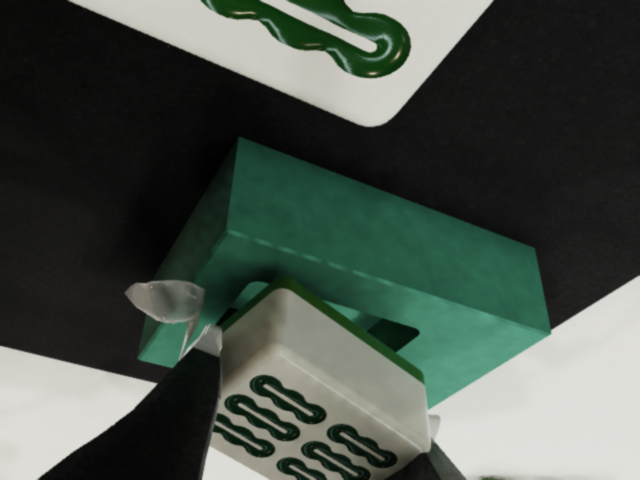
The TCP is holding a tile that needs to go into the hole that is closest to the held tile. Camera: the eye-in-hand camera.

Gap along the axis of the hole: 10.3 mm
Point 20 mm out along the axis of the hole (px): (306, 415)
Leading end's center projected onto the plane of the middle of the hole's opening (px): (310, 322)
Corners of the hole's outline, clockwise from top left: (252, 278), (424, 330), (354, 384), (199, 344)
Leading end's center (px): (309, 361)
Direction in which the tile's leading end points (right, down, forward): [0.04, -0.60, 0.80]
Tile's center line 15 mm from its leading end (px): (305, 414)
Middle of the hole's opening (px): (309, 337)
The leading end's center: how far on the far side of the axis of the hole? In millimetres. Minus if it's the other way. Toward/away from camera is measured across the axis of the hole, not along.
-7.4
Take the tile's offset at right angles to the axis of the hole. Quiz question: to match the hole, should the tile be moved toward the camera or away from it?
Away from it
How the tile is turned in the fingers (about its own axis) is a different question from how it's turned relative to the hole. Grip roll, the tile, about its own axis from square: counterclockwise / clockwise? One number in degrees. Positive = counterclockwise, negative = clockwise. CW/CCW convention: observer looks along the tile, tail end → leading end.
-13
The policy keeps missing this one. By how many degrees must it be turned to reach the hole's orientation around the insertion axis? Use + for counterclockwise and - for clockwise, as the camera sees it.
14°
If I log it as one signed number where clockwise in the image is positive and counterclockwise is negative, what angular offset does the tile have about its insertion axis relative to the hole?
14°
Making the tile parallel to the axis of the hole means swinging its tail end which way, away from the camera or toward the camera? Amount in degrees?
16 degrees away
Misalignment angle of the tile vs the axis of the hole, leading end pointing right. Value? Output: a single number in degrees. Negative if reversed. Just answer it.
1
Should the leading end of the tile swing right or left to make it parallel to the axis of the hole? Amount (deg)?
1 degree left
